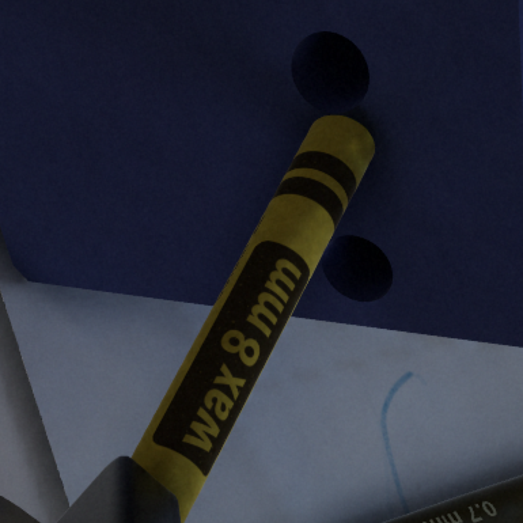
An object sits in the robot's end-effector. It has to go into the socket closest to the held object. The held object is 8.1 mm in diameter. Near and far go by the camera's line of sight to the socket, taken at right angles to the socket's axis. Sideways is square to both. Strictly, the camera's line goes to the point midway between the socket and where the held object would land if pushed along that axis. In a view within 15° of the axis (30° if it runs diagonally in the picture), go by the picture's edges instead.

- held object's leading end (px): (343, 139)
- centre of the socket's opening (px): (329, 73)
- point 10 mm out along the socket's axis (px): (287, 113)
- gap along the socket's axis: 1.6 mm
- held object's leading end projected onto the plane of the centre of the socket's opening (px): (349, 132)
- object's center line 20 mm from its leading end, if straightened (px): (259, 225)

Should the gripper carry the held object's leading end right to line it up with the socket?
no

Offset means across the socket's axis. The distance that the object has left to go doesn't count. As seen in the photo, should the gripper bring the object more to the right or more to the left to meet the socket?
It should bring it more to the left.

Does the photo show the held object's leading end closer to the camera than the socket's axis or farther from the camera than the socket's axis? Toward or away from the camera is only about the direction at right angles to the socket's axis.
farther

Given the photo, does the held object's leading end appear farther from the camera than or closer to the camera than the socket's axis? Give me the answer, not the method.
farther

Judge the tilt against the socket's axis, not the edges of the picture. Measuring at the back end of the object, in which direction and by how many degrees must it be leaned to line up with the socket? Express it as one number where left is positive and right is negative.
+13°

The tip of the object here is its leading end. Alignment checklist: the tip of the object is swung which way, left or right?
left

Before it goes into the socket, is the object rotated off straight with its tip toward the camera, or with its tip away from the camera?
It's rotated with its tip toward the camera.

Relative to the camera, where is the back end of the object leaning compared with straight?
Away from the camera
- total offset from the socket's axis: 7.5 mm
